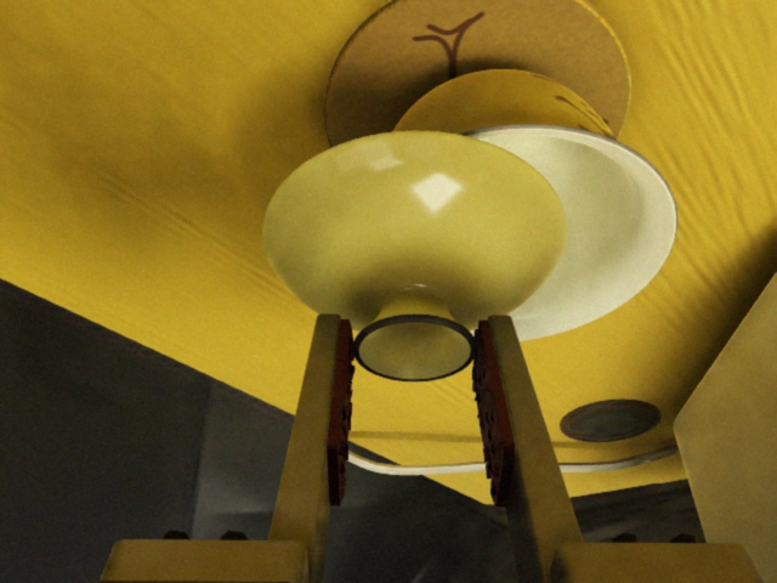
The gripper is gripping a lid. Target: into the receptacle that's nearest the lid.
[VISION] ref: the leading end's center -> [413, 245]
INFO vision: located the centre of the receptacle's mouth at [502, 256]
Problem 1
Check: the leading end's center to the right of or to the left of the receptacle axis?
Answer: left

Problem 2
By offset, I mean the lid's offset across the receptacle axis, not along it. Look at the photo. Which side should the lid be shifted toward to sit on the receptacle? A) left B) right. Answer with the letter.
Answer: B

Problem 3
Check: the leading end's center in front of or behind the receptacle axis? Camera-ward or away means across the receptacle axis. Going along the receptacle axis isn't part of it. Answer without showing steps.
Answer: in front

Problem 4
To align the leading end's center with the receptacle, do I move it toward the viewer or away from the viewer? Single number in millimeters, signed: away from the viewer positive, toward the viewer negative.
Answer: 16

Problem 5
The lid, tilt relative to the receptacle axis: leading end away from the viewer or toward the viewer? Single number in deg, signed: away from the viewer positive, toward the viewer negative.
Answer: 0

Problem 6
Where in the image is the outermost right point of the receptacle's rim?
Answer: [667, 244]

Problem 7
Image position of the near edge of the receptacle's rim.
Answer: [503, 133]

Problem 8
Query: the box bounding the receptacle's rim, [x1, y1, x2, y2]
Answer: [345, 132, 669, 340]

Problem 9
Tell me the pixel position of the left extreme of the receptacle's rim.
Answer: [346, 268]

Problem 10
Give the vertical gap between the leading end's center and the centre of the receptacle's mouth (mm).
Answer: 7 mm

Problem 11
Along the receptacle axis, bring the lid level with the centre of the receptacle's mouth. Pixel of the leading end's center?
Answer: [413, 224]

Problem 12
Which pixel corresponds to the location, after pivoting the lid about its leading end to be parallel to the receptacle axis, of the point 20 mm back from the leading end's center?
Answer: [414, 311]
